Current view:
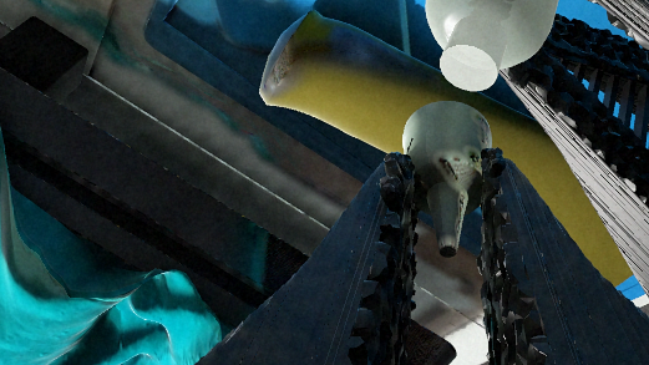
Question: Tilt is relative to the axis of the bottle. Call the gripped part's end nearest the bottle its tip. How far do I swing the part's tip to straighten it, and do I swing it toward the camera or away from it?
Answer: 11°, toward the camera

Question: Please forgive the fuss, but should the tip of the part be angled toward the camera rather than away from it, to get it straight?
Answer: Yes

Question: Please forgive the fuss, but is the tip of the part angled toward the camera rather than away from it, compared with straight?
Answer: No

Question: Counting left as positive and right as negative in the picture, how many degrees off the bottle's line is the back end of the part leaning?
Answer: -13°

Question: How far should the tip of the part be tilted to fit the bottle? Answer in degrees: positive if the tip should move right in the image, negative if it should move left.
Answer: +13°

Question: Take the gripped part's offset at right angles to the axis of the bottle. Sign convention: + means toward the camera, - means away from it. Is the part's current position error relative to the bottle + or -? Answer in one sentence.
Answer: The error is -.

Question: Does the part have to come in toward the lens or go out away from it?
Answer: in
